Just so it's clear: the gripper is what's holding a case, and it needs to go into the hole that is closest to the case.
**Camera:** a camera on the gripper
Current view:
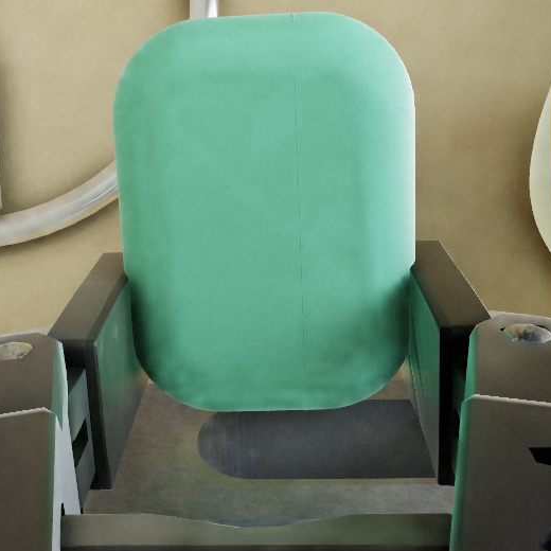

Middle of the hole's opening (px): [336, 435]
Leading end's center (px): [274, 404]
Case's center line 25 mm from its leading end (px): [268, 253]
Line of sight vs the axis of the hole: 58.5°
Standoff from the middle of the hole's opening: 9.3 mm
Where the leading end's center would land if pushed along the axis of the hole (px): [275, 454]
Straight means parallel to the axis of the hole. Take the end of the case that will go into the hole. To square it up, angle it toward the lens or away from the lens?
Away from the lens
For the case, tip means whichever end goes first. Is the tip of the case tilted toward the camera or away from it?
toward
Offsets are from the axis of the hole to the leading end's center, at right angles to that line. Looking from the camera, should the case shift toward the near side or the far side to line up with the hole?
Far side
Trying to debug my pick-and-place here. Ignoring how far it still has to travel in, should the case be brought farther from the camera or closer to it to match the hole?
Farther
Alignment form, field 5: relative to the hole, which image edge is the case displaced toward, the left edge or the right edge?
Left edge
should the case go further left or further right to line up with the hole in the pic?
further right
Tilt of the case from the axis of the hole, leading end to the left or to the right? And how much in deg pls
Right, 0.7°
